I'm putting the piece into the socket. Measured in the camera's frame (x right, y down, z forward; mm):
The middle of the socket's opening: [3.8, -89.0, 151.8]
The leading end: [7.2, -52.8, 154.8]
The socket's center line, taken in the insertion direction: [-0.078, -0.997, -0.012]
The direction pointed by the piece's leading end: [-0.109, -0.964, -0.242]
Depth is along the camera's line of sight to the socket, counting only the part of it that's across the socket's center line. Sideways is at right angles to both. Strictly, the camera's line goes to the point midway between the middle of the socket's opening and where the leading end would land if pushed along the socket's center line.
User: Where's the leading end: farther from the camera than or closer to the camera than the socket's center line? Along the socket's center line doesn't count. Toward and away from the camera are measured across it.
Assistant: Farther

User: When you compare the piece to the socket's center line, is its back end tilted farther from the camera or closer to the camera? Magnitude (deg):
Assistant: Farther, 13°

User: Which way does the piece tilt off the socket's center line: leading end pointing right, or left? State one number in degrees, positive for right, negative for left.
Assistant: -1

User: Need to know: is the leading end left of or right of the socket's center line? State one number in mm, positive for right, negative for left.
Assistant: 0.3
